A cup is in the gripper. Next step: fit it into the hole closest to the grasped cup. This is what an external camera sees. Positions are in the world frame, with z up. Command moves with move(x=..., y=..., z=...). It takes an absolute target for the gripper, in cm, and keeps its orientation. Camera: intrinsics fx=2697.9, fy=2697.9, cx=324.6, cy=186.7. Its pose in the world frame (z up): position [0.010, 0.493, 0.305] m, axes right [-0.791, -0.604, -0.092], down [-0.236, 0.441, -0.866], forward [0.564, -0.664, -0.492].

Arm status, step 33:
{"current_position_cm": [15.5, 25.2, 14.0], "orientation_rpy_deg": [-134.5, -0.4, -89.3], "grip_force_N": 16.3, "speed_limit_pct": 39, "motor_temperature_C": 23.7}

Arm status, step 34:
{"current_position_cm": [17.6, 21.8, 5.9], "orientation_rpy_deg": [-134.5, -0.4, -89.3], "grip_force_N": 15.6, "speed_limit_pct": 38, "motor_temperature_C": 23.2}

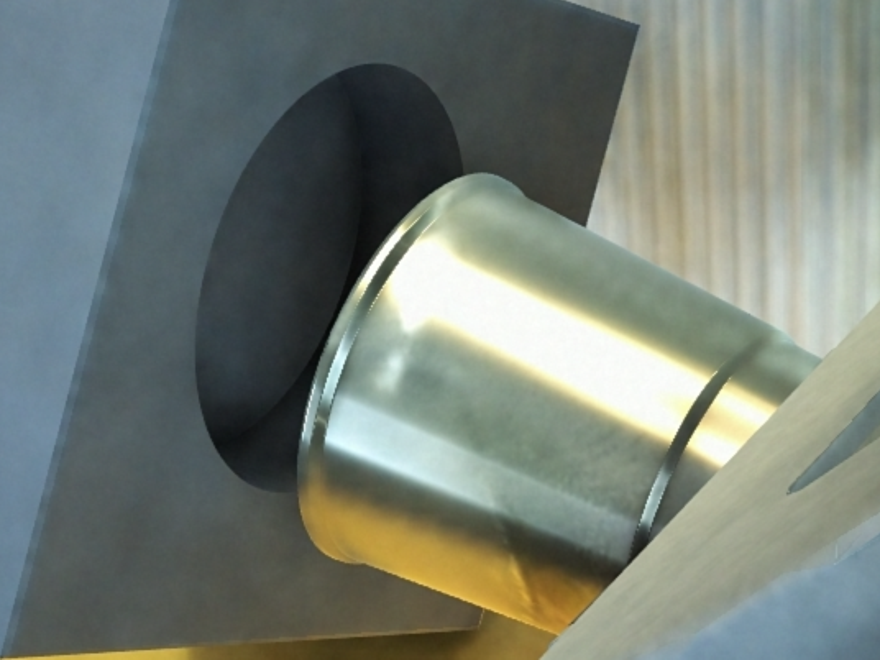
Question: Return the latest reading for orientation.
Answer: [-134.5, -0.4, -89.3]
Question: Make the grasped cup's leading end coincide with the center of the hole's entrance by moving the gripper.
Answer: move(x=18.7, y=22.1, z=7.3)
